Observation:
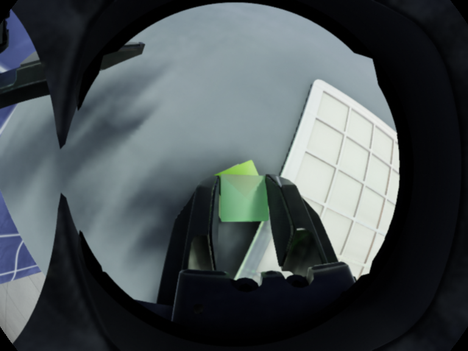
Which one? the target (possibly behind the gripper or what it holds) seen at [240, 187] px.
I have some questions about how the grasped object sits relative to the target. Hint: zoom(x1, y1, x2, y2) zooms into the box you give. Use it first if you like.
zoom(160, 110, 320, 270)
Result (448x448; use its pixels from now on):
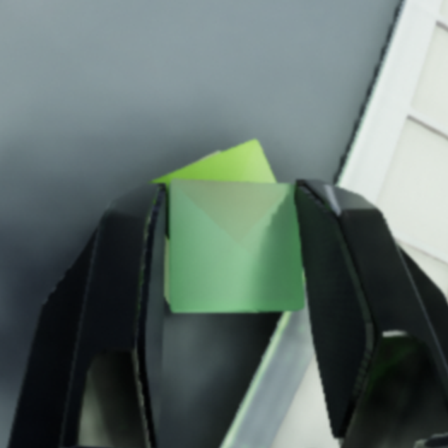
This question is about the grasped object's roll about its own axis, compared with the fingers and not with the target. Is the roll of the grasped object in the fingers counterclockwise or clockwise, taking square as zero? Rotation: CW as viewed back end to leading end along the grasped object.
counterclockwise
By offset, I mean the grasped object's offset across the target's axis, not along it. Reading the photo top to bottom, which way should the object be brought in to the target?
Toward the top
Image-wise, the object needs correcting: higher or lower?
Higher
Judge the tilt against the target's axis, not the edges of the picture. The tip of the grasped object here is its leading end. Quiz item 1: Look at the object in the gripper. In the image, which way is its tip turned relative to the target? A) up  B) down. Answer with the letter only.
B
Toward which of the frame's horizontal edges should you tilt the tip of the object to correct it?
Toward the top edge
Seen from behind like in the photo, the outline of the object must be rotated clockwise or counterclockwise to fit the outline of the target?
counterclockwise
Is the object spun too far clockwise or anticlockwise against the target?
clockwise
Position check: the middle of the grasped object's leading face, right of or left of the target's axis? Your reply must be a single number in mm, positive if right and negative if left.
1.0
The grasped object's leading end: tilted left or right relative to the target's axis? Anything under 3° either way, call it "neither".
left
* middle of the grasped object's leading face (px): (234, 247)
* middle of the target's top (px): (226, 216)
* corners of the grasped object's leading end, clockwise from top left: (168, 183), (290, 189), (300, 311), (169, 312)
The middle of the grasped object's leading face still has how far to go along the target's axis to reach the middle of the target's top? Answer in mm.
Unclear when looking along the axis: about 0 to 7 mm. A look from the side would help.
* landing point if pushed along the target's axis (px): (231, 248)
